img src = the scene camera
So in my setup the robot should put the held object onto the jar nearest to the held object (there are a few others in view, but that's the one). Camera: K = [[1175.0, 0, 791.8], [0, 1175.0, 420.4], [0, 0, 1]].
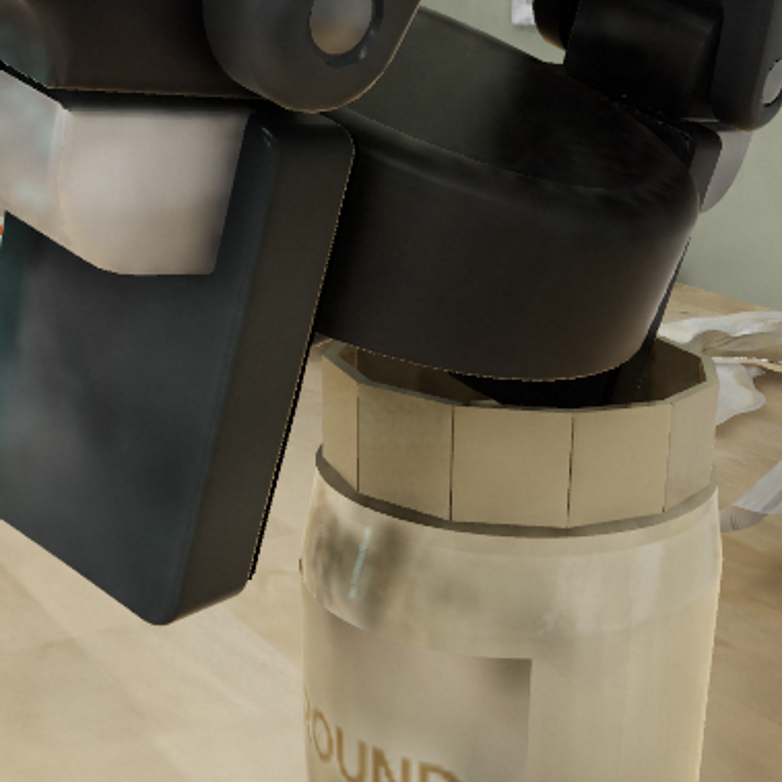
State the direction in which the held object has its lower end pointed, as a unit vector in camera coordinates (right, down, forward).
[-0.42, 0.83, 0.37]

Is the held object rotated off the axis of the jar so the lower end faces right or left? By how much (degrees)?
left, 16 deg

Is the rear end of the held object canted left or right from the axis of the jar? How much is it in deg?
right, 16 deg

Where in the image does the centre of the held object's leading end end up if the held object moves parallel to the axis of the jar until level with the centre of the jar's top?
[389, 401]

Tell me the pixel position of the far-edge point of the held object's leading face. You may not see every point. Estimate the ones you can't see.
[420, 158]

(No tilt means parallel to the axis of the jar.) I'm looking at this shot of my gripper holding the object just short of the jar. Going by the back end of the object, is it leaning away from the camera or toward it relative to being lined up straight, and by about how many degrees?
Toward the camera, 12°

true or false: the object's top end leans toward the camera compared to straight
true

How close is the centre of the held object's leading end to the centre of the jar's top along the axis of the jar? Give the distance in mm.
15.6 mm

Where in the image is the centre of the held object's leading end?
[391, 234]

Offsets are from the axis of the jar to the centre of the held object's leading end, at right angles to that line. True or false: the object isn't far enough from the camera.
True

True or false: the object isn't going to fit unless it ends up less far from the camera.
False

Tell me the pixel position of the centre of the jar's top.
[530, 356]

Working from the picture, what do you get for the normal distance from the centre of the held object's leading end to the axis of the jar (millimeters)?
23.7 mm
